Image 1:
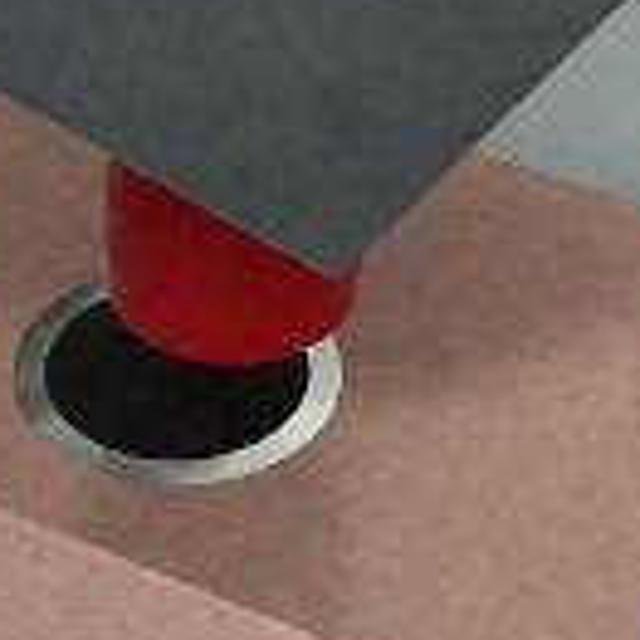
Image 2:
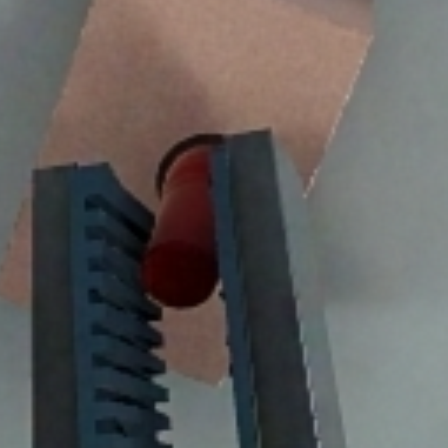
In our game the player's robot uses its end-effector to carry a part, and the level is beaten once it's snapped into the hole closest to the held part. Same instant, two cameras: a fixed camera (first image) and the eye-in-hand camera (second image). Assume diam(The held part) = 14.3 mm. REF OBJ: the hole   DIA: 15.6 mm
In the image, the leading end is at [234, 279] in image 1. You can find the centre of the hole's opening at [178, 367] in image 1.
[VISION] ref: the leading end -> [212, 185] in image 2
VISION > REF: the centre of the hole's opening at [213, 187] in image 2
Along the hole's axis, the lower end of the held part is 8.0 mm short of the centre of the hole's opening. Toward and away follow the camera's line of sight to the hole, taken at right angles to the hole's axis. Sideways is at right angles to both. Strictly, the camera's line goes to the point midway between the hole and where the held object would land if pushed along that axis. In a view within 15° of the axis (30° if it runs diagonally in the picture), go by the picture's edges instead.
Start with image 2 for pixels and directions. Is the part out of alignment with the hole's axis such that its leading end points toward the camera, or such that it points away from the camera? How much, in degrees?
0°

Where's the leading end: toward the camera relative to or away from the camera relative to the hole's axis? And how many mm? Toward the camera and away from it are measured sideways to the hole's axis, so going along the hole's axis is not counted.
3.6 mm toward

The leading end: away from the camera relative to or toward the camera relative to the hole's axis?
toward

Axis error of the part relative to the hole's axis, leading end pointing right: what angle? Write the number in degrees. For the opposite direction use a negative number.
-1

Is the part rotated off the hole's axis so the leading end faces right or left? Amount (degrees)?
1° left

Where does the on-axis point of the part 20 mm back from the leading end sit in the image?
[192, 238]

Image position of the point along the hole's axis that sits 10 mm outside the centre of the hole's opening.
[203, 209]

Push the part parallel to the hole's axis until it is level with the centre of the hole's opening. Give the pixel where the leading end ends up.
[219, 168]

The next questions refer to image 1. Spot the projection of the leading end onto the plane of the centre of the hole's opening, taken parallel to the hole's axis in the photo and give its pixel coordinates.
[233, 385]
